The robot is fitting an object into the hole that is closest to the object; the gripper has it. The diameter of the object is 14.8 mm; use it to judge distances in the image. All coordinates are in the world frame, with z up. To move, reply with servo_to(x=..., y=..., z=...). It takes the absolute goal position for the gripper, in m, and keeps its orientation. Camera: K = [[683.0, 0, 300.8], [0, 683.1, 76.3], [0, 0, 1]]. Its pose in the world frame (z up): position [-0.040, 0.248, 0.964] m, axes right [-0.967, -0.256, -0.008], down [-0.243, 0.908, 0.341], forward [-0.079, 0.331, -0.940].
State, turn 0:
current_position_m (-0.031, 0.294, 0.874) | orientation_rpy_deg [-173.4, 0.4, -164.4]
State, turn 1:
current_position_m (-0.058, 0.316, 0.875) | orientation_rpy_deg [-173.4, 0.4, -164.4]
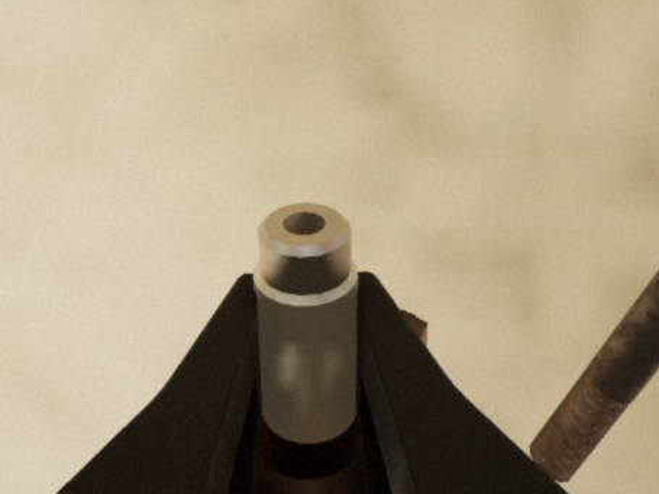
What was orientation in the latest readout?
[-173.4, 0.4, -164.4]
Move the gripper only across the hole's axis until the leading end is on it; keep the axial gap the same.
servo_to(x=-0.058, y=0.316, z=0.877)
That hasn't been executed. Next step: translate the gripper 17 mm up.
servo_to(x=-0.058, y=0.316, z=0.892)
